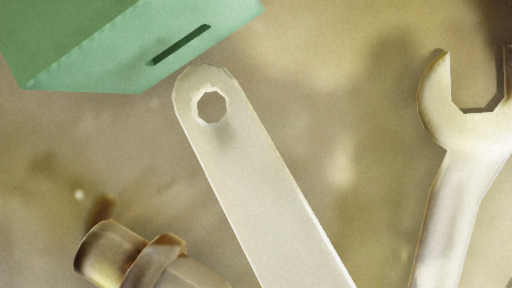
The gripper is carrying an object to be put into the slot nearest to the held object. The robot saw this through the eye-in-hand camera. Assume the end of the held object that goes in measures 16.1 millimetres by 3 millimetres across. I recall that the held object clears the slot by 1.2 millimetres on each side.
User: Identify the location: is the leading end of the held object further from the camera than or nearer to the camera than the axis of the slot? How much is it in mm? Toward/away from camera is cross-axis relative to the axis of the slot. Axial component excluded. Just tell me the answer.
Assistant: 12.1 mm nearer

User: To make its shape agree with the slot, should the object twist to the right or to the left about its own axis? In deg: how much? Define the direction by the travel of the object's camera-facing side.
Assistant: 7° left
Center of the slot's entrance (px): [177, 45]
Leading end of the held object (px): [190, 67]
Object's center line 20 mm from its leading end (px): [233, 148]
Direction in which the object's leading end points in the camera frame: [-0.47, -0.88, 0.07]
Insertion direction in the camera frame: [-0.48, -0.87, 0.07]
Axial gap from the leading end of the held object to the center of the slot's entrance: 9.3 mm
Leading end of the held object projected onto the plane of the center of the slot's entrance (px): [169, 30]
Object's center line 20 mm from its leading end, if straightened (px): [234, 148]
